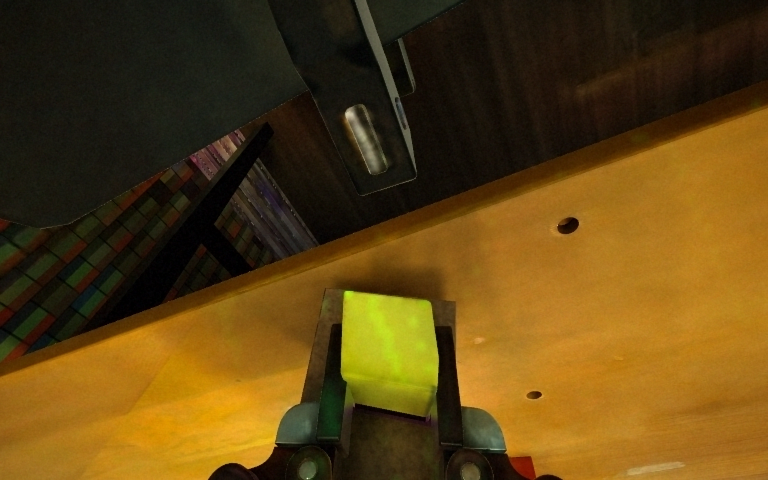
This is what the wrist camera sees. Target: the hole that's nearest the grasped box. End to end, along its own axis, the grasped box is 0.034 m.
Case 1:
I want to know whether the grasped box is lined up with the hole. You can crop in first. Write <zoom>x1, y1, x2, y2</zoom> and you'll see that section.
<zoom>300, 330, 450, 480</zoom>
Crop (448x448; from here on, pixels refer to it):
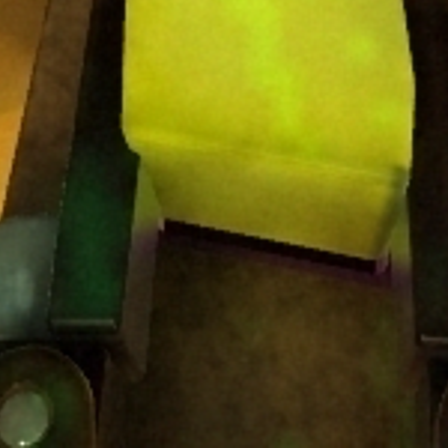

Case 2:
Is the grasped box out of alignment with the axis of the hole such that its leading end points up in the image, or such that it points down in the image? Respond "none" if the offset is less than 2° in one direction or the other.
down

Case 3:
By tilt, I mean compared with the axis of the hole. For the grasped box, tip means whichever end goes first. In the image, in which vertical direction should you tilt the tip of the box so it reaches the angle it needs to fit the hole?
Up

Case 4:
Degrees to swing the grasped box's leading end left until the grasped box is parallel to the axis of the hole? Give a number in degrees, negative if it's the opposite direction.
0.8

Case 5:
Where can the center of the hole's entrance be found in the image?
(267, 133)

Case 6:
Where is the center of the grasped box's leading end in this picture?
(263, 123)

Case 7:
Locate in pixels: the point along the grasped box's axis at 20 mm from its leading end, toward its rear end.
(261, 68)

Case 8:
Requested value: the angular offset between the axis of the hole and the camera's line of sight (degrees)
12.7°

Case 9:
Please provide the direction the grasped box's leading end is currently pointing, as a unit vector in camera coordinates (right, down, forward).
[0.02, 0.59, 0.81]

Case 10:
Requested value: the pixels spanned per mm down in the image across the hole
7.8

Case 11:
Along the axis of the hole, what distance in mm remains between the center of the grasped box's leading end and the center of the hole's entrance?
Unclear from nearly end-on: about 0 to 14 mm. A look from the side would help.

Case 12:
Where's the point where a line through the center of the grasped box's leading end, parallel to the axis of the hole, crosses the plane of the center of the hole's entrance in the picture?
(262, 136)
